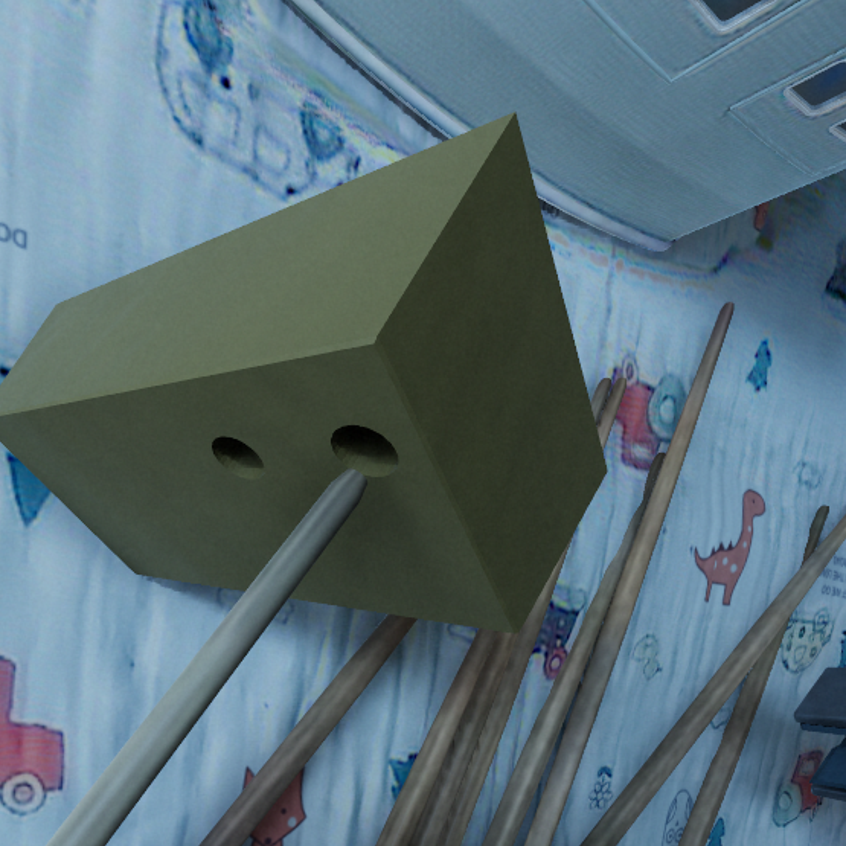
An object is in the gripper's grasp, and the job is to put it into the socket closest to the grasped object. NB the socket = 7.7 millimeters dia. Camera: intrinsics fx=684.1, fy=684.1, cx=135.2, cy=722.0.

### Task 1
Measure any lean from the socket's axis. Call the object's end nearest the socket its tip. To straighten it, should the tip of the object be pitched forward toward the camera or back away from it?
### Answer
The tip should be pitched back away from the camera.
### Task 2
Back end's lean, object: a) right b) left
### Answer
b
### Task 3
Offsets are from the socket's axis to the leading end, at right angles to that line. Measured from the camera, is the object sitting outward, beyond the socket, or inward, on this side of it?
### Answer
Inward
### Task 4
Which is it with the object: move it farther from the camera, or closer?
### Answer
Move it farther from the camera, 1 mm.
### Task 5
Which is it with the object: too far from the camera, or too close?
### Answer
Too close to the camera, 1 mm.
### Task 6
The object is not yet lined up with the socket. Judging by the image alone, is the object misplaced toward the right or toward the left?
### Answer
Toward the right
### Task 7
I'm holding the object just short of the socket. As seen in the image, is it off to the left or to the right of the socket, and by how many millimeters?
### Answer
To the right, 1 mm
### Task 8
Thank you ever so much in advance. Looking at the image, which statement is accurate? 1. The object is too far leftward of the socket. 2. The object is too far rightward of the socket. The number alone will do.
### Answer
2
